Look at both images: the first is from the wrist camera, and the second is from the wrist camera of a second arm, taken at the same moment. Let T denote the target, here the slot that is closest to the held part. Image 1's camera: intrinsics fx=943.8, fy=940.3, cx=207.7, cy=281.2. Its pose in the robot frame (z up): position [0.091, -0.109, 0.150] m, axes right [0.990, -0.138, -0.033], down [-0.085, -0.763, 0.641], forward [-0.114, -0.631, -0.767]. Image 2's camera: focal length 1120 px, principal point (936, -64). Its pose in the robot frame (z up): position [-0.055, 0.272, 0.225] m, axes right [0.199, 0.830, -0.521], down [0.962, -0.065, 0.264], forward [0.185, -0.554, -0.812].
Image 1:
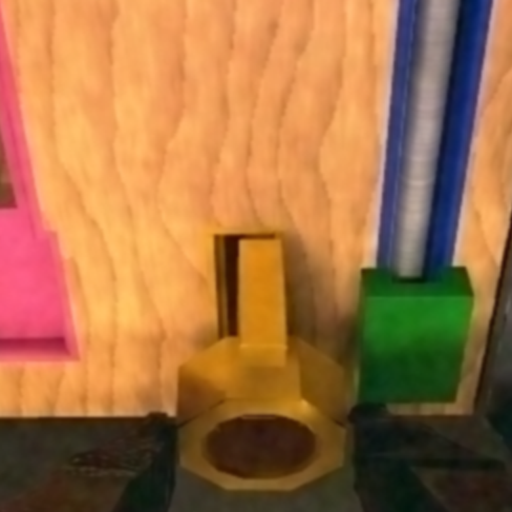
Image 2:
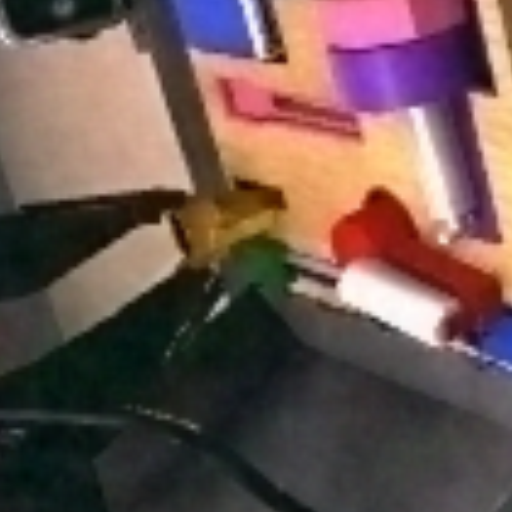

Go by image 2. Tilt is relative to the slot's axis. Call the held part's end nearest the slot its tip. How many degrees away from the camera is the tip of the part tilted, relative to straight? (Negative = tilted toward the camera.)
-8°
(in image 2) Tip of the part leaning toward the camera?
Yes
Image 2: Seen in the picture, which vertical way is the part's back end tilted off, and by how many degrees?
Up, 2°
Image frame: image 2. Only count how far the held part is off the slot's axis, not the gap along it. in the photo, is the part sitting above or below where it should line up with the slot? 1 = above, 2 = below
2
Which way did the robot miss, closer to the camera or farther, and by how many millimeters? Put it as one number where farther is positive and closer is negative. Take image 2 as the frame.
-4.8 mm
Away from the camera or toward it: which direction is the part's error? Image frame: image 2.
Toward the camera.
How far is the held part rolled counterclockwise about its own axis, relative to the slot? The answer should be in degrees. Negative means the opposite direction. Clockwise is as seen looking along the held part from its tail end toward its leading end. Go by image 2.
-2
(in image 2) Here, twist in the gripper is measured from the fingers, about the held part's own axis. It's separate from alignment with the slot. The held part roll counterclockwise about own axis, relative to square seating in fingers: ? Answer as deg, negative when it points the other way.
-1
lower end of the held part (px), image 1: (257, 310)
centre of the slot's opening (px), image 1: (246, 320)
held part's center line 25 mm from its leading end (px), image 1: (260, 431)
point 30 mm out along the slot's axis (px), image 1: (245, 448)
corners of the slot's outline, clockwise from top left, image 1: (215, 236), (272, 235), (272, 393), (223, 393)
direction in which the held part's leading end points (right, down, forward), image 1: [0.02, -0.74, 0.67]
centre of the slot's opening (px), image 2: (259, 193)
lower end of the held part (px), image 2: (258, 205)
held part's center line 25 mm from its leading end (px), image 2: (189, 233)
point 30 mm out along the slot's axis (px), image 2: (181, 228)
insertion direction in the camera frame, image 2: [0.52, -0.26, 0.81]
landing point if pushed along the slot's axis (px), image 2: (268, 200)
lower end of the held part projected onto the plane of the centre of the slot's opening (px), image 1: (257, 295)
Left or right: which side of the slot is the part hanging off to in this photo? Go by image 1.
right
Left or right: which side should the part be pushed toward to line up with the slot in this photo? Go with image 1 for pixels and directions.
left
